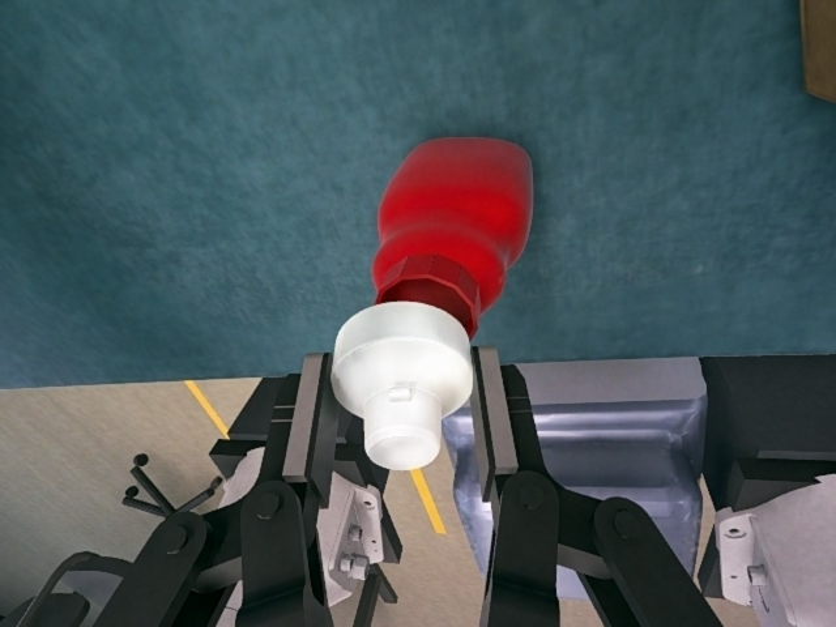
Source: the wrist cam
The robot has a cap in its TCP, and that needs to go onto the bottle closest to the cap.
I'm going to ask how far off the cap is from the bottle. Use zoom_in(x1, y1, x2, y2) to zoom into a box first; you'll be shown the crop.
zoom_in(260, 180, 570, 490)
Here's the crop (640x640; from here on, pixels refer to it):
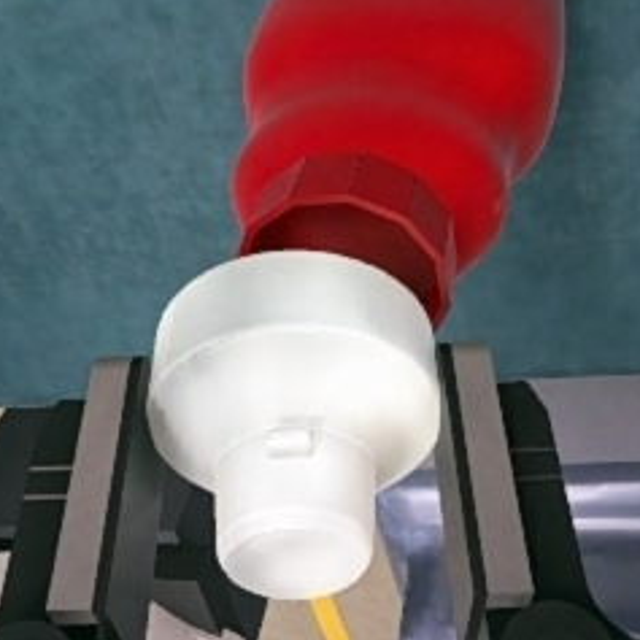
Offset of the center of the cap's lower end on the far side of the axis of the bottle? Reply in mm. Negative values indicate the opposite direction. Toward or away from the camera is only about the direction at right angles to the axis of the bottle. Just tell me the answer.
2.5
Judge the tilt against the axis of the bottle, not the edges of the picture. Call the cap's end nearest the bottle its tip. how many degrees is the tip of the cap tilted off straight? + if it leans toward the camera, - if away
+4°
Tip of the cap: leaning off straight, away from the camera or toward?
Toward
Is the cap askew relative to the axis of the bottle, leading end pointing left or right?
Left
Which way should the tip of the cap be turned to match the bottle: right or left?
Right
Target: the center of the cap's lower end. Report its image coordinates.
(295,349)
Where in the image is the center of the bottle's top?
(340,288)
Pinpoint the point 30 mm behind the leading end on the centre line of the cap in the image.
(295,526)
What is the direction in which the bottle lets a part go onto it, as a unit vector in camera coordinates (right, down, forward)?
[0.19, -0.59, 0.78]
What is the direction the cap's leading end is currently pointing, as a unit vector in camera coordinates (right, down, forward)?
[-0.02, -0.70, 0.72]
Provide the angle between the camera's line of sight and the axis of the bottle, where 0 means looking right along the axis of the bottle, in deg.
39°
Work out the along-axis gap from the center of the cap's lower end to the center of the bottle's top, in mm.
14.2 mm
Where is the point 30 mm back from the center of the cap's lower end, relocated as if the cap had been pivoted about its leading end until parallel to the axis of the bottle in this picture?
(244,504)
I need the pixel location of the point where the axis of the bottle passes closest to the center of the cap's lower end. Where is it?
(323,345)
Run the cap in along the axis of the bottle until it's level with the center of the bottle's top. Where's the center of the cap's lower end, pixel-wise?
(314,292)
